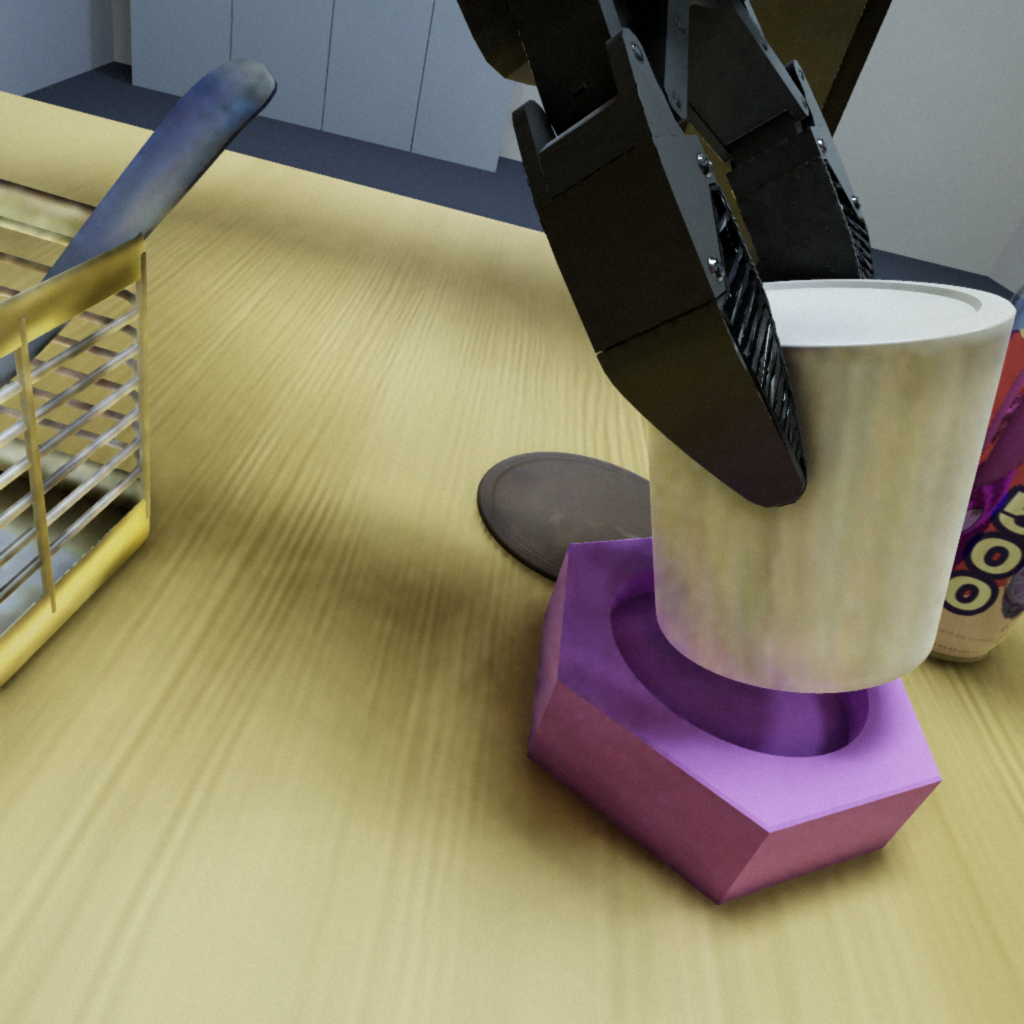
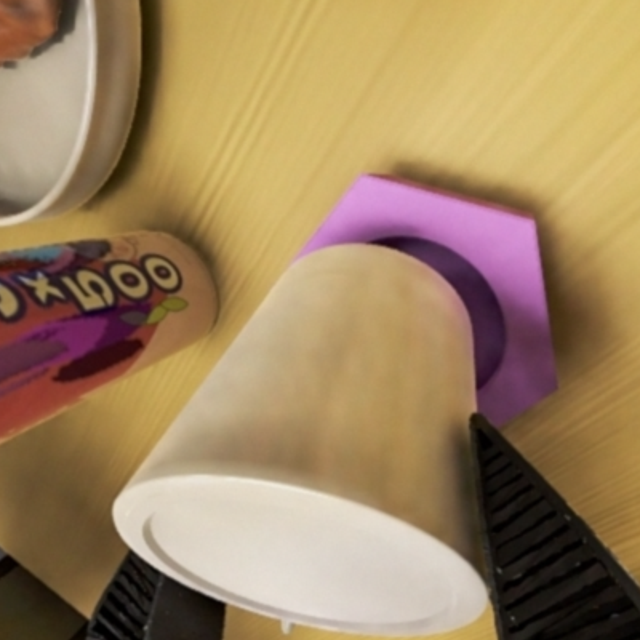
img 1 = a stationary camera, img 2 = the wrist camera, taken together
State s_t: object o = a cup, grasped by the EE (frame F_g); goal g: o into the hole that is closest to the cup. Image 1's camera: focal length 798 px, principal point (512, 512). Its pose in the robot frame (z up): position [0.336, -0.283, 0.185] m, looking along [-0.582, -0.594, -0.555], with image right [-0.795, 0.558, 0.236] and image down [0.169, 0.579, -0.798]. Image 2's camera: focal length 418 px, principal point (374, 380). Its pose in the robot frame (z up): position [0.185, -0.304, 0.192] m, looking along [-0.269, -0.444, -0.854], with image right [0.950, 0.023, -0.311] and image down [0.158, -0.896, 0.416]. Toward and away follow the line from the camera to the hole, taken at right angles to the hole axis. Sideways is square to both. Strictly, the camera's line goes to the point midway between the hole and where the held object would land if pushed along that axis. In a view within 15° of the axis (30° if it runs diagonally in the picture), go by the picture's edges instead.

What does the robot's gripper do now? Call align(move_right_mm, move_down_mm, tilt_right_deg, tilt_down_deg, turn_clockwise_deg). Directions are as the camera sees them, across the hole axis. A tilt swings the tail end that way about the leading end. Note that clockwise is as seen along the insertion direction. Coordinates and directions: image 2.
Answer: align(10.5, 4.7, -8, -20, 0)
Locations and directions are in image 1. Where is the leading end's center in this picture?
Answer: (788, 617)
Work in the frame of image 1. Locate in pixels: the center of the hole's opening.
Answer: (738, 648)
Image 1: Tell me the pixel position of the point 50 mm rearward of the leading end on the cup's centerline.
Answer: (799, 460)
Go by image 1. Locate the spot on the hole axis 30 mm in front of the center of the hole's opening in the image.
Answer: (780, 574)
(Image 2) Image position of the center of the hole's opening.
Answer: (404, 337)
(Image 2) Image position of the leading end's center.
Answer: (369, 334)
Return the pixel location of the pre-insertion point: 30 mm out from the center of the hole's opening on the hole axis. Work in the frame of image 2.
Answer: (383, 365)
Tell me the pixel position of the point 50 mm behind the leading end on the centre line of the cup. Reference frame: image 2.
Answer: (342, 438)
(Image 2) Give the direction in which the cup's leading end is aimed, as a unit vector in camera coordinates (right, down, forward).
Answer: [0.16, -0.71, 0.69]
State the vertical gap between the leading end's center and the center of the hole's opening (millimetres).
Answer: 13 mm
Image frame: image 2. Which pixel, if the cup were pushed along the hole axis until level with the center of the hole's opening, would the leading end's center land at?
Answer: (380, 324)
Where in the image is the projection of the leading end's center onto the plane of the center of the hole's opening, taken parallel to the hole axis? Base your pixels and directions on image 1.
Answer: (770, 649)
